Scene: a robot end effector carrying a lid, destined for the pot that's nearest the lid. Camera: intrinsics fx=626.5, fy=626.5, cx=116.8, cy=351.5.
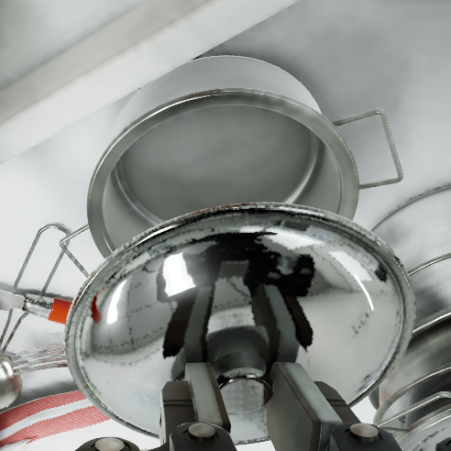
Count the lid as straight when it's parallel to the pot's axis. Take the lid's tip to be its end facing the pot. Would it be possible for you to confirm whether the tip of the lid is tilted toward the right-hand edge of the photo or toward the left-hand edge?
It is tilted toward the left-hand edge.
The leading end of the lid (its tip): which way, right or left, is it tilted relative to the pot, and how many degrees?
Left, 3°
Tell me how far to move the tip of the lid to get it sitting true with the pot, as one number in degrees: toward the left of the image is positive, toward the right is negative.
-3°
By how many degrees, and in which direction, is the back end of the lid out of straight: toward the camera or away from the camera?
4°, toward the camera
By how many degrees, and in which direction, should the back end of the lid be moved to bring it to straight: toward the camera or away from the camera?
4°, away from the camera
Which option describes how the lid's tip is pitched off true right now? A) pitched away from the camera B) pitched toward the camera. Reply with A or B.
A
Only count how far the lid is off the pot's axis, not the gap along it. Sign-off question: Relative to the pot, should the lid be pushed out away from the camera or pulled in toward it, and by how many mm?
Out away from the camera, 15 mm
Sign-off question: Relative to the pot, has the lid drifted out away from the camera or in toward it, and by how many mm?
In toward the camera, 15 mm
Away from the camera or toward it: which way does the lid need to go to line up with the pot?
away
